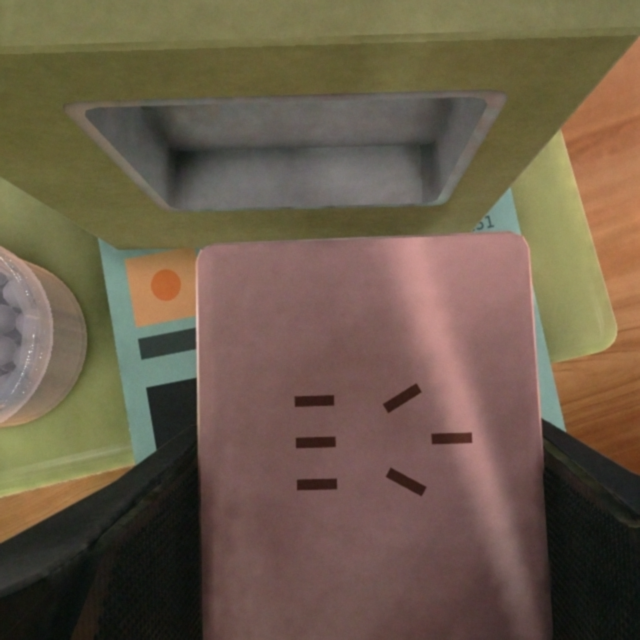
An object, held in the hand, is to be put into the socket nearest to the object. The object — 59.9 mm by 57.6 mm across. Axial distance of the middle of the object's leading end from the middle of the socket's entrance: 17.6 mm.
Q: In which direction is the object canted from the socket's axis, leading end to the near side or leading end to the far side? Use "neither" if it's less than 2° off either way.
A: neither

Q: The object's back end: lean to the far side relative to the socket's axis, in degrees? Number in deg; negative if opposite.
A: -1

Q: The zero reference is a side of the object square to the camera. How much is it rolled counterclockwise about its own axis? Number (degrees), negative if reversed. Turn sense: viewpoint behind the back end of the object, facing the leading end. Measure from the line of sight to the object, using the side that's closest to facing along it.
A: -1

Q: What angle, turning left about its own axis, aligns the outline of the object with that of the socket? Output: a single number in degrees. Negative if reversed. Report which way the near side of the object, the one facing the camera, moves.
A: -1

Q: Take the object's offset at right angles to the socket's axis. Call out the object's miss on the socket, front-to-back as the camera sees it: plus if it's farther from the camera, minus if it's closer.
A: +14.0 mm

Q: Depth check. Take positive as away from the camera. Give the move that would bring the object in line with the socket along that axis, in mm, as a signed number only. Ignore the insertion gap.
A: -14.0

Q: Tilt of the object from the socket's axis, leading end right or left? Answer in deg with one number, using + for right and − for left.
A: -1

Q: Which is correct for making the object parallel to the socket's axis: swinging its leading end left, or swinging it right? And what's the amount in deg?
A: 1° right

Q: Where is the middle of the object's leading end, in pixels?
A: [358, 264]

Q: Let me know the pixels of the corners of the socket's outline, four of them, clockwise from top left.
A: [76, 107], [492, 96], [435, 202], [172, 209]

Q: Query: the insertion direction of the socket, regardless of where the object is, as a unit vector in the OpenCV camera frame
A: [-0.02, -1.00, 0.10]

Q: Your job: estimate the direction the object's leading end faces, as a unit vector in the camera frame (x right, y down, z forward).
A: [-0.03, -0.99, 0.11]

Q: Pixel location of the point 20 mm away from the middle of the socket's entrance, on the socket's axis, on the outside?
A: [296, 264]

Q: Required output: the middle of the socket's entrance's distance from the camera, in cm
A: 14.1 cm

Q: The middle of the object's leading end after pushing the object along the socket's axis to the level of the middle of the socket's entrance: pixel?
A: [356, 184]
